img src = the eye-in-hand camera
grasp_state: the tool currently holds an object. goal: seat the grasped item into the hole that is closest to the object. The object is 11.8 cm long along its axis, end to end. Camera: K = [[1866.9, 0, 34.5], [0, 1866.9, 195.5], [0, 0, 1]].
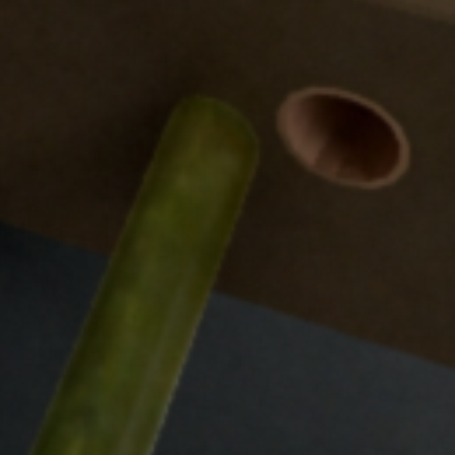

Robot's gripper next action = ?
Swing the object's back end 5° to the left and 3° further from the camera, pivoting on its leading end. Move the object 8 mm to the right and 5 mm nearer to the camera. Then push it straight in.

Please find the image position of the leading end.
(218, 128)

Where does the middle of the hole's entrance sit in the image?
(342, 138)

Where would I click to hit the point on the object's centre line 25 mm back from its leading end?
(106, 380)

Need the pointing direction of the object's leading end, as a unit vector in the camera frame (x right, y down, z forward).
[0.36, -0.69, 0.63]

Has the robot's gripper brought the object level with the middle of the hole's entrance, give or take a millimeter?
Yes

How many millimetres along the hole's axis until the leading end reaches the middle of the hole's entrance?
1 mm

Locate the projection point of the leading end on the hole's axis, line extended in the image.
(339, 143)

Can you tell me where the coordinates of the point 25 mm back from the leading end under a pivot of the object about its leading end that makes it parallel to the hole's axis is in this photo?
(73, 376)

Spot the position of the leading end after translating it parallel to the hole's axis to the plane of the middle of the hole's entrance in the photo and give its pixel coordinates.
(221, 123)
